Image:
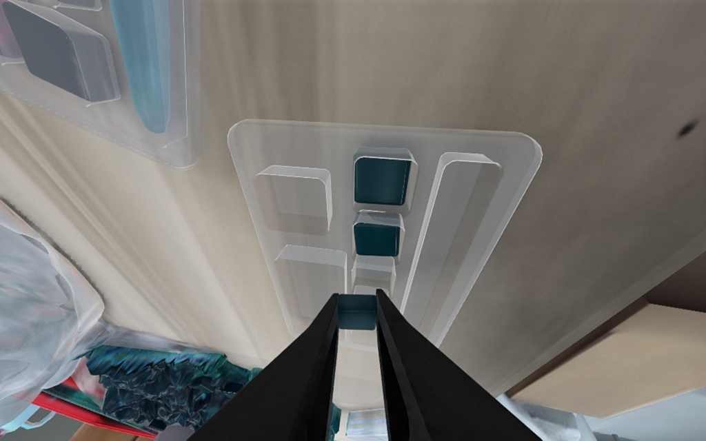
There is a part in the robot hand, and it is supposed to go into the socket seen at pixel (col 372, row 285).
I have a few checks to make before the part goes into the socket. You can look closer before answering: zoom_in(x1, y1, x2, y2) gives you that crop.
zoom_in(300, 230, 430, 360)
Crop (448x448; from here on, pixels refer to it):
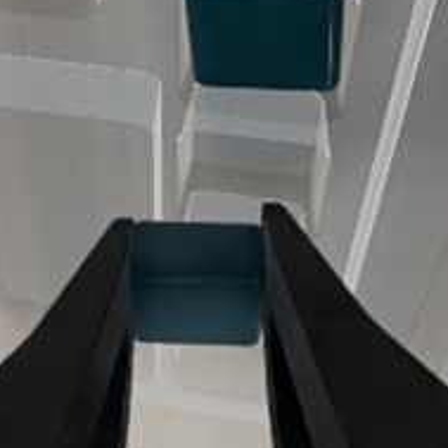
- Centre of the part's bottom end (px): [197, 253]
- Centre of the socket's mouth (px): [248, 191]
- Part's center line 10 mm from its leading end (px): [196, 316]
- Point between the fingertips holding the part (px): [197, 241]
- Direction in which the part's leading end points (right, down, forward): [0.03, -0.60, 0.80]
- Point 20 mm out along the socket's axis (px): [237, 320]
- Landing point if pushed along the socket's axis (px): [200, 233]
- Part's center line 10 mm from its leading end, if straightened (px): [188, 315]

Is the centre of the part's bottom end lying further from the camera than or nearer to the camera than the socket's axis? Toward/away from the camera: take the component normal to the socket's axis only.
Further

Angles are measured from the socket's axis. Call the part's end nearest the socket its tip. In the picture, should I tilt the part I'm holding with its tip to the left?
No

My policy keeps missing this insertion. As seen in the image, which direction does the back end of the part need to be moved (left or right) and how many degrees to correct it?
Left, 7 degrees
